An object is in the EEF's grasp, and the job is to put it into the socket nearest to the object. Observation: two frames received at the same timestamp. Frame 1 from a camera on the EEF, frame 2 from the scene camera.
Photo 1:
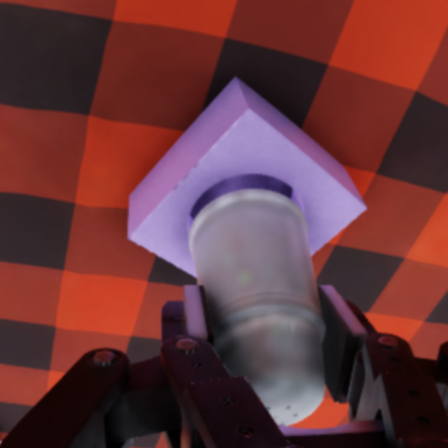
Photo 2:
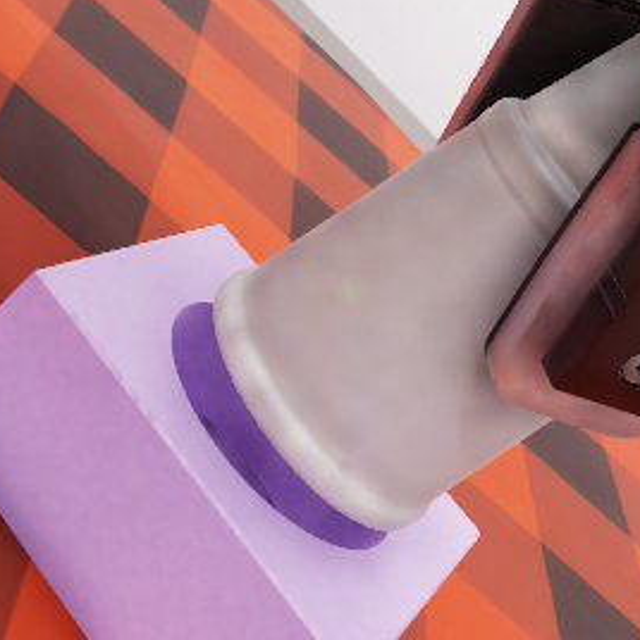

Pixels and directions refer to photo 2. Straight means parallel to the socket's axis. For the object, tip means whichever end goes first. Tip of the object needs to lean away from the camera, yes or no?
Yes

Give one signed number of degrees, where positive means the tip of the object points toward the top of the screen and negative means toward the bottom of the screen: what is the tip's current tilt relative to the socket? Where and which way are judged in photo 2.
4.1
